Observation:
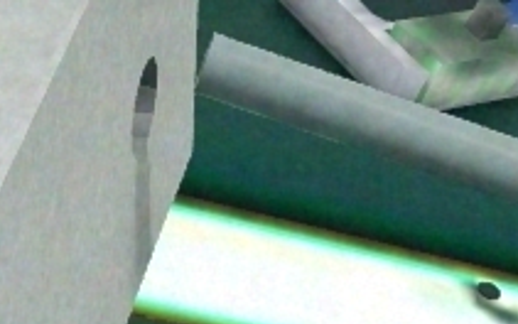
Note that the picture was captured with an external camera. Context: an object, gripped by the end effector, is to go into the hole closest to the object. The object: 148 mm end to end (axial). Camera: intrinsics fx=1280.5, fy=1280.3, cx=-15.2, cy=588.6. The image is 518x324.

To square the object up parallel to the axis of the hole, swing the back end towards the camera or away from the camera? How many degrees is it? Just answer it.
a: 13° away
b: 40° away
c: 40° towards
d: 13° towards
d

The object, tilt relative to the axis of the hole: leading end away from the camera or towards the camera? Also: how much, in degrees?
towards, 13°

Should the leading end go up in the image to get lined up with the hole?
no

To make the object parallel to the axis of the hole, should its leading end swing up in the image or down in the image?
down

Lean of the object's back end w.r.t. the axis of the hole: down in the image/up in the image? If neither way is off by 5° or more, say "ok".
down

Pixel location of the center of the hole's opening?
(144, 108)

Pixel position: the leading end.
(203, 62)

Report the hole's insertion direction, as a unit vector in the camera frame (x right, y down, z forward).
[-0.94, -0.23, 0.26]

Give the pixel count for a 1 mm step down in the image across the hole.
8.6

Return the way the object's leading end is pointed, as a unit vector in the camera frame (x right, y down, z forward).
[-0.95, -0.32, -0.03]

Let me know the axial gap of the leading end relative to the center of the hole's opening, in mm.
7 mm

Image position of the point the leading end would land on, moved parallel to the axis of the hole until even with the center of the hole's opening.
(148, 55)
